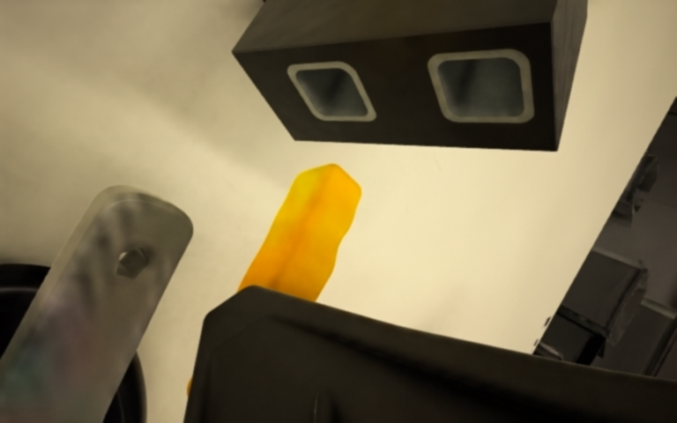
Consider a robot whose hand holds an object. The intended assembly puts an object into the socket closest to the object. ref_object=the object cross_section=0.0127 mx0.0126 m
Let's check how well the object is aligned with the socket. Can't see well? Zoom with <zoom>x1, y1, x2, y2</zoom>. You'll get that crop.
<zoom>210, 30, 570, 390</zoom>
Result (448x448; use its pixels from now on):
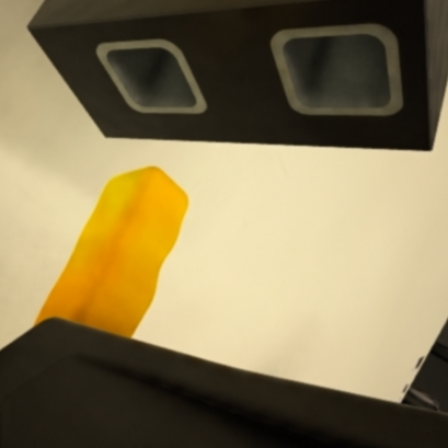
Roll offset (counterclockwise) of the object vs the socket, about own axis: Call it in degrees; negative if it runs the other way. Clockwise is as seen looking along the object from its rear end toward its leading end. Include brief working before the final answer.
Across its leading end, its midline runs from (135, 163) to (174, 198)
Matched to the socket, that would run from (143, 163) to (166, 198)
So it's rolled about 21° counterclockwise
Answer: +21
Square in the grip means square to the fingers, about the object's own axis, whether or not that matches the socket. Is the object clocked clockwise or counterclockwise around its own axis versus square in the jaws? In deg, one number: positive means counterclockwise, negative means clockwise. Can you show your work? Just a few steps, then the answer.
Across its leading end, its midline runs from (135, 163) to (174, 198)
Square in the fingers, that would run from (138, 163) to (171, 198)
So it's rolled about 8° counterclockwise
Answer: +8
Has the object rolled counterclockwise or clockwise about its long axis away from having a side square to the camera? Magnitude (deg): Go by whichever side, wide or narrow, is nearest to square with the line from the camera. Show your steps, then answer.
Across its leading end, its midline runs from (135, 163) to (174, 198)
Square to the camera, that would run from (129, 168) to (182, 194)
So it's rolled about 31° clockwise
Answer: clockwise, 31°
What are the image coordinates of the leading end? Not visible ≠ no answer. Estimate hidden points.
(155, 181)
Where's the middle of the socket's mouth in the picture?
(151, 79)
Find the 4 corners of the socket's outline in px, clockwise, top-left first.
(101, 50), (170, 46), (200, 107), (136, 107)
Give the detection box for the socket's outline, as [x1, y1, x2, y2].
[101, 46, 200, 107]
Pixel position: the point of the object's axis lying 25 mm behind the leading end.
(97, 305)
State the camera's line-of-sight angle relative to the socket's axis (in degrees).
53°
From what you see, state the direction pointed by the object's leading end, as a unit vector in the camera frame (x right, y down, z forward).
[0.38, -0.83, 0.41]
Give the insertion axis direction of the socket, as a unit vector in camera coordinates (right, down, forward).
[0.37, -0.84, 0.40]
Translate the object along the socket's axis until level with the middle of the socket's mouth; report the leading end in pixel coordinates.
(194, 98)
